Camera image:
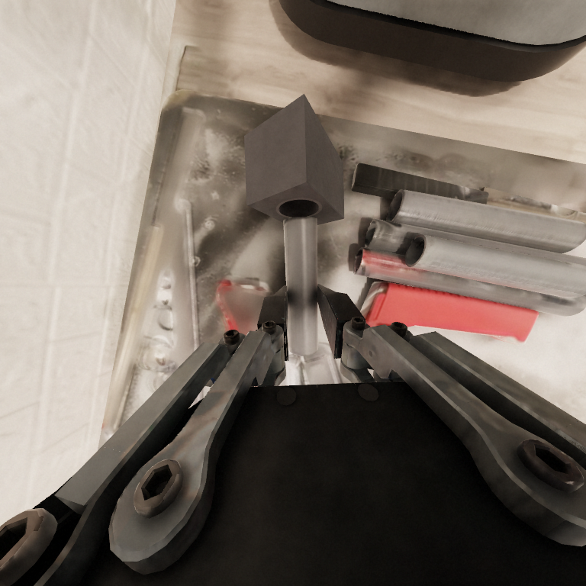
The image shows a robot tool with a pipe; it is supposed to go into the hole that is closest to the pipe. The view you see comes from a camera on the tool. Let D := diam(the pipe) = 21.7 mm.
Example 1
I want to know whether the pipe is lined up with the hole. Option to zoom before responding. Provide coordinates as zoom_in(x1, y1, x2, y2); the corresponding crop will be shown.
zoom_in(180, 190, 370, 380)
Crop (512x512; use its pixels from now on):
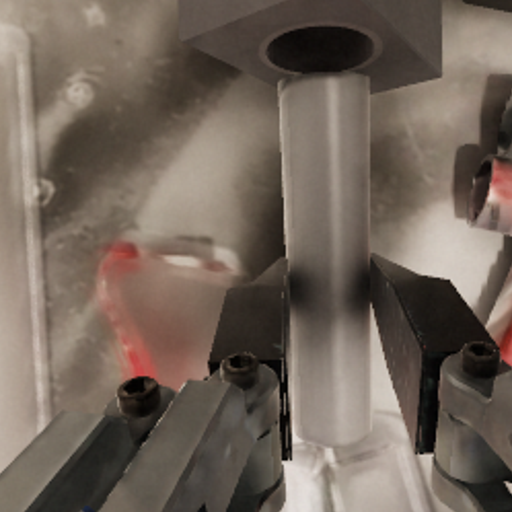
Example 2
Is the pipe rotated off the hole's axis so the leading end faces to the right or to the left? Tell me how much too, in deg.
0 degrees
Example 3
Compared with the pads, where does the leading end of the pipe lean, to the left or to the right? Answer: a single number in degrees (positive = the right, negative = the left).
0
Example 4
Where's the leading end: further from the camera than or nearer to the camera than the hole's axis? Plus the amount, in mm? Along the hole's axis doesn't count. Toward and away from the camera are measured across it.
1.9 mm further
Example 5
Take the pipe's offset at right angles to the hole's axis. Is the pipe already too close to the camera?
No
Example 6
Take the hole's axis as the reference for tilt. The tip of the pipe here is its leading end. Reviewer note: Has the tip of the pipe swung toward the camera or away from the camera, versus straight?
The tip has swung 11° toward the camera.
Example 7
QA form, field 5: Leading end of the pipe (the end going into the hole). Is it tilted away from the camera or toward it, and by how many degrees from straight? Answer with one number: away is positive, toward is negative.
-11°
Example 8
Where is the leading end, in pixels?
(323,81)
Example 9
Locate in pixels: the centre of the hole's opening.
(320,52)
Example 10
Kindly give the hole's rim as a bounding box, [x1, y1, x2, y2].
[266, 25, 374, 73]
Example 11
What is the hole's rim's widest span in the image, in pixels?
109
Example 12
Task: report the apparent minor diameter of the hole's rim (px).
48
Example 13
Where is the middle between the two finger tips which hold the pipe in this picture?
(327,264)
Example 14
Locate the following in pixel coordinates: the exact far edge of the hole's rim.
(321,73)
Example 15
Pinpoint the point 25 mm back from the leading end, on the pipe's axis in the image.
(326,186)
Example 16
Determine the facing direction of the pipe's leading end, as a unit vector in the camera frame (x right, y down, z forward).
[-0.04, -0.98, -0.21]
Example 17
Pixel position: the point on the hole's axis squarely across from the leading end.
(321,78)
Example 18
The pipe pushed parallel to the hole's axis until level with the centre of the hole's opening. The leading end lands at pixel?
(322,55)
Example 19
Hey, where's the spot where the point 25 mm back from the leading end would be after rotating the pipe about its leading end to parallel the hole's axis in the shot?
(326,185)
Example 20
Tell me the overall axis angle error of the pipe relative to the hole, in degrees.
11
